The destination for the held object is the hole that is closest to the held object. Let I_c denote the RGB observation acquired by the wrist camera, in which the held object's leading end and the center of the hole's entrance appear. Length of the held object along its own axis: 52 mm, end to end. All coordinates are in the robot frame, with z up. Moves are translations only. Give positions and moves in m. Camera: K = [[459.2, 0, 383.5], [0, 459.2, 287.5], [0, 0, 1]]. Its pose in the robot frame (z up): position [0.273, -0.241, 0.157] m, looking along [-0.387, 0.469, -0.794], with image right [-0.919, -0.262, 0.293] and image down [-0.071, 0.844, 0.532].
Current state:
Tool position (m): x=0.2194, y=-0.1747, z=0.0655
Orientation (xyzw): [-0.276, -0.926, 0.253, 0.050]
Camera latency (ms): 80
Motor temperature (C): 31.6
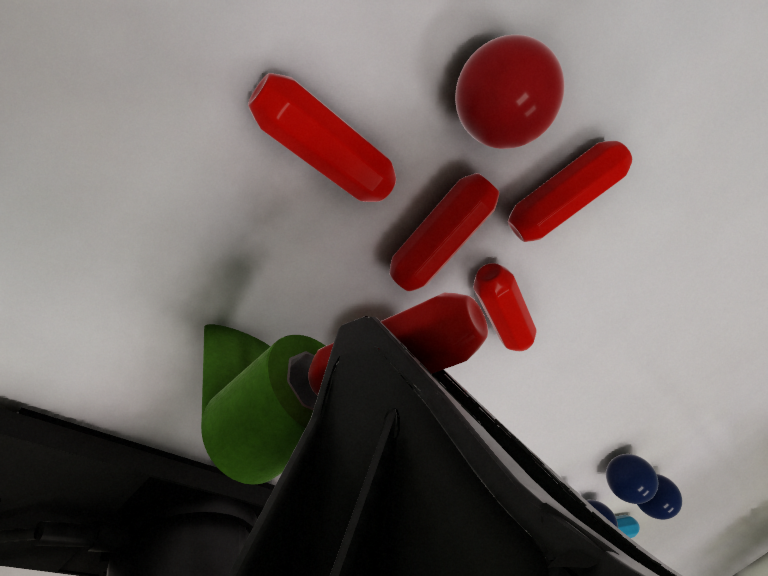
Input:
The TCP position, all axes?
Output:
x=0.2194, y=-0.1747, z=0.0655
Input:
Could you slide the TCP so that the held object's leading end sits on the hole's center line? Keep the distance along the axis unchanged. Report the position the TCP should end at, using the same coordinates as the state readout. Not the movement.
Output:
x=0.2200, y=-0.1750, z=0.0652
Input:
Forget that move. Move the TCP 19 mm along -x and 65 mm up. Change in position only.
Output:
x=-0.0190, y=0.0000, z=0.0650
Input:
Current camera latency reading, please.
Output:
80 ms
